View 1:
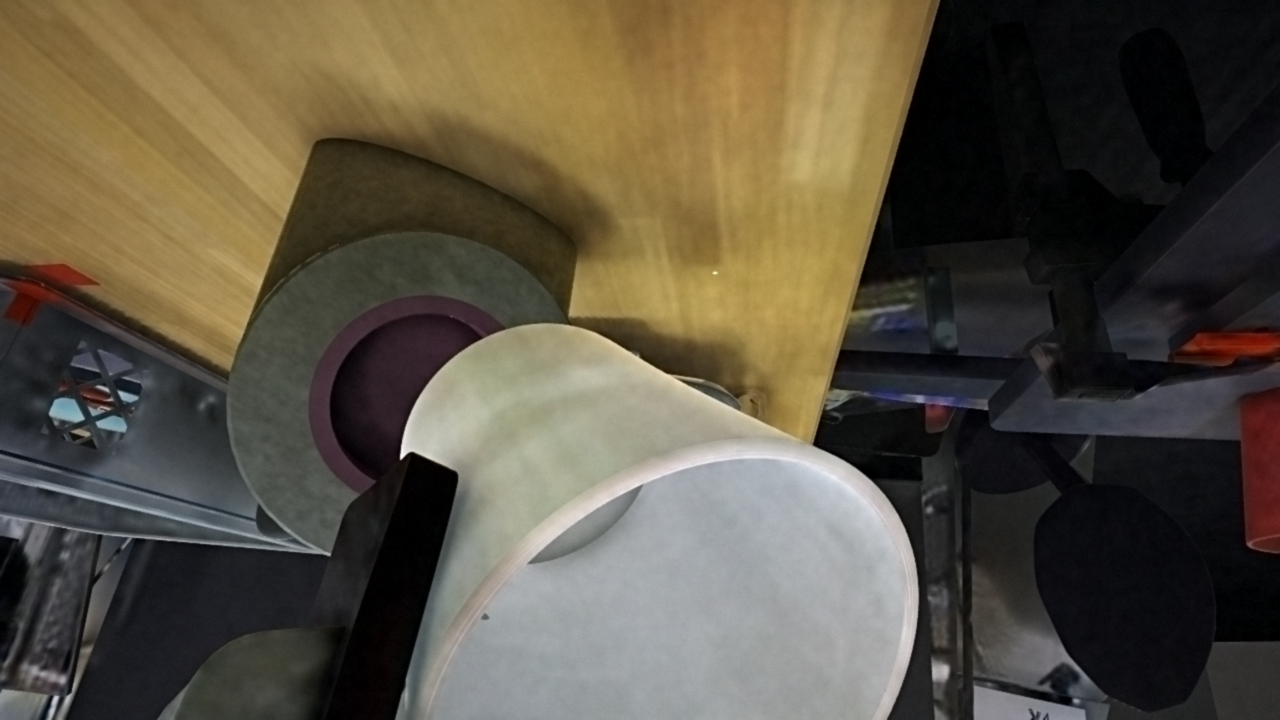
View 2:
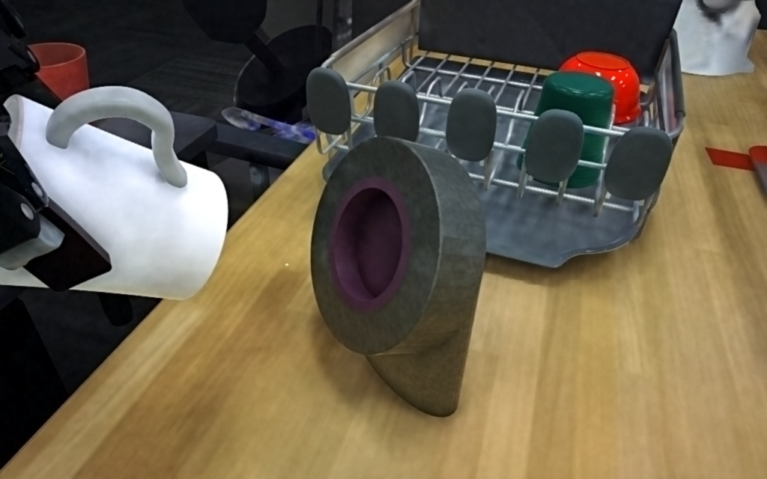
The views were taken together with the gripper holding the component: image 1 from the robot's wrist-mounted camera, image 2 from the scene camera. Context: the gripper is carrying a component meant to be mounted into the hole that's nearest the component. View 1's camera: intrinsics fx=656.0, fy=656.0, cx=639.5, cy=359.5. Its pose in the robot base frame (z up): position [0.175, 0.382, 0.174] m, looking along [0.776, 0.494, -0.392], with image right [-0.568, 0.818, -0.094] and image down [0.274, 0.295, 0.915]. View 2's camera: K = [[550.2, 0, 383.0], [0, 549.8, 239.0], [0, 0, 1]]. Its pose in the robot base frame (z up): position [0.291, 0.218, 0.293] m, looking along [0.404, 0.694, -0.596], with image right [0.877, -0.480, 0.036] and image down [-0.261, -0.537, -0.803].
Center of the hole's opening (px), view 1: x=428, y=403
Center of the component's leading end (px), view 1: x=539, y=450
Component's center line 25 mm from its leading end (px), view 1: x=568, y=497
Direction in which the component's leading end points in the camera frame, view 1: [-0.38, -0.27, 0.89]
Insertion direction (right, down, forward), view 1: [-0.48, -0.12, 0.87]
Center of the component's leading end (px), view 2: x=192, y=234
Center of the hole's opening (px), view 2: x=365, y=243
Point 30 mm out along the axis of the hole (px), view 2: x=321, y=239
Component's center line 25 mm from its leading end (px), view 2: x=141, y=223
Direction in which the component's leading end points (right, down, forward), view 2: [0.69, 0.20, 0.70]
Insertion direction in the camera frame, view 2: [0.79, 0.09, 0.61]
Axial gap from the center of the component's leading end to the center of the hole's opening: 96.9 mm
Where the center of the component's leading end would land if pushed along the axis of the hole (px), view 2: x=356, y=250
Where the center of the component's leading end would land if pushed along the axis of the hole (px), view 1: x=448, y=387

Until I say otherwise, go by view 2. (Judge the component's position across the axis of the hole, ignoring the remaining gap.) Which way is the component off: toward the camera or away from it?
Away from the camera, 8.0 mm.

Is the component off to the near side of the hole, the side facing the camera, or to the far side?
far

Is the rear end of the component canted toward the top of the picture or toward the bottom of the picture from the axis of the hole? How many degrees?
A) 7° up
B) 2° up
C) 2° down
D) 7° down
A

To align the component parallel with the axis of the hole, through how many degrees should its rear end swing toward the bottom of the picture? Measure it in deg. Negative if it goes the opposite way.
7

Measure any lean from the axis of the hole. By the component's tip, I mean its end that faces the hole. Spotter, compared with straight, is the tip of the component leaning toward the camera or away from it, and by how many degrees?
Away from the camera, 7°

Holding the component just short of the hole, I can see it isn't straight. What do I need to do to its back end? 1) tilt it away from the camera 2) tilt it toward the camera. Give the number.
1

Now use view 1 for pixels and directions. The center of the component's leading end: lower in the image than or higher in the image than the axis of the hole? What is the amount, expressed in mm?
5.3 mm higher

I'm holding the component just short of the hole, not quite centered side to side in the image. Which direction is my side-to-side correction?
Leftward.

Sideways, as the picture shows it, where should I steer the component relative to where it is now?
Further left
